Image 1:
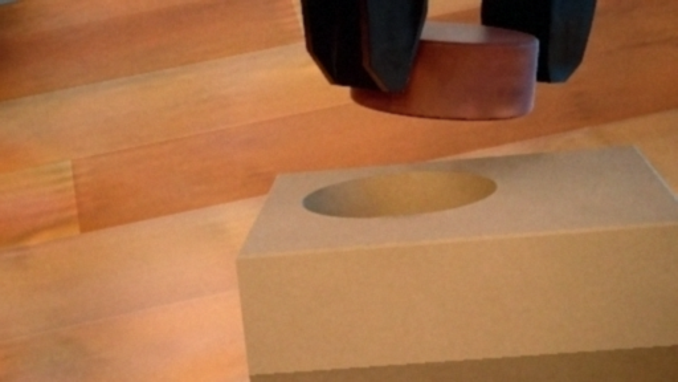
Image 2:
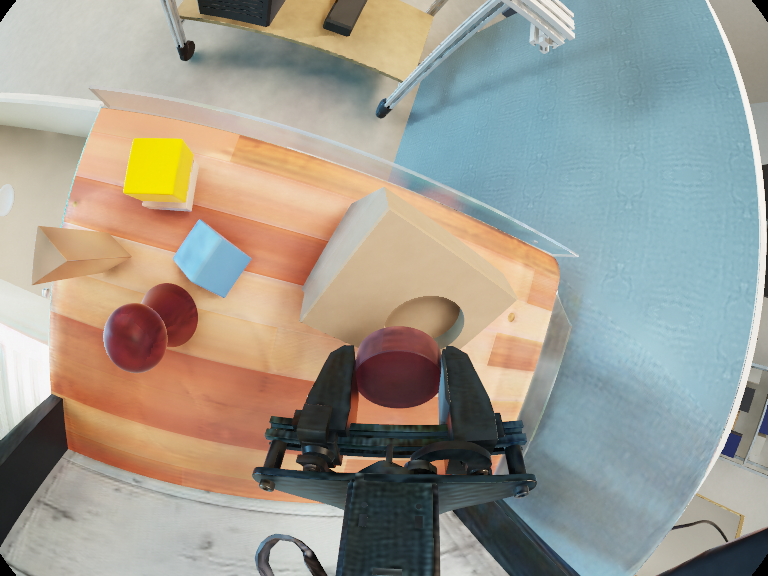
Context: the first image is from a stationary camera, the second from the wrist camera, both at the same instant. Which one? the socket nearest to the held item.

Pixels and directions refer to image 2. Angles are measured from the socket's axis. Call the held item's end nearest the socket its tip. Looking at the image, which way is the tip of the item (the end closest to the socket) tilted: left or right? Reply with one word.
right
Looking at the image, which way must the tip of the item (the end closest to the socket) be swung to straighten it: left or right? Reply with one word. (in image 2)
left
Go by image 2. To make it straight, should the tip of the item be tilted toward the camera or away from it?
The tip should be tilted 7° toward the camera.
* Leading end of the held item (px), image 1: [440, 105]
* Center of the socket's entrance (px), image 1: [399, 193]
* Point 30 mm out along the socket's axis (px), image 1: [387, 56]
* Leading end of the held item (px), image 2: [399, 357]
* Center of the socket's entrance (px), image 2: [424, 327]
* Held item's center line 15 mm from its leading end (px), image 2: [398, 380]
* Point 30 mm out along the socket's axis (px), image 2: [435, 373]
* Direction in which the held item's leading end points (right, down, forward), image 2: [0.05, -0.53, 0.84]
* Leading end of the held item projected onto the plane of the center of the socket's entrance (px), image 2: [395, 333]
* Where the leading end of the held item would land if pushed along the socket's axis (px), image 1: [446, 178]
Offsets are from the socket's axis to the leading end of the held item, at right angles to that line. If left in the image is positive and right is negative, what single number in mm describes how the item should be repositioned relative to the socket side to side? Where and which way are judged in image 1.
+10.8 mm
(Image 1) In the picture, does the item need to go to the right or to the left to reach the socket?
It needs to go to the left.
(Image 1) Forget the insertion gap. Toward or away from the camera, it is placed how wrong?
Too far away from the camera
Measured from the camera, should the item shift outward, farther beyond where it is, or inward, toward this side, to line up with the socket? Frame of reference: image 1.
Inward
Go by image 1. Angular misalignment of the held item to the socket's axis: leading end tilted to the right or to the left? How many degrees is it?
Left, 9°
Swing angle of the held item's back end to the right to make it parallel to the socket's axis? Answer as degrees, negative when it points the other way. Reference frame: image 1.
-9
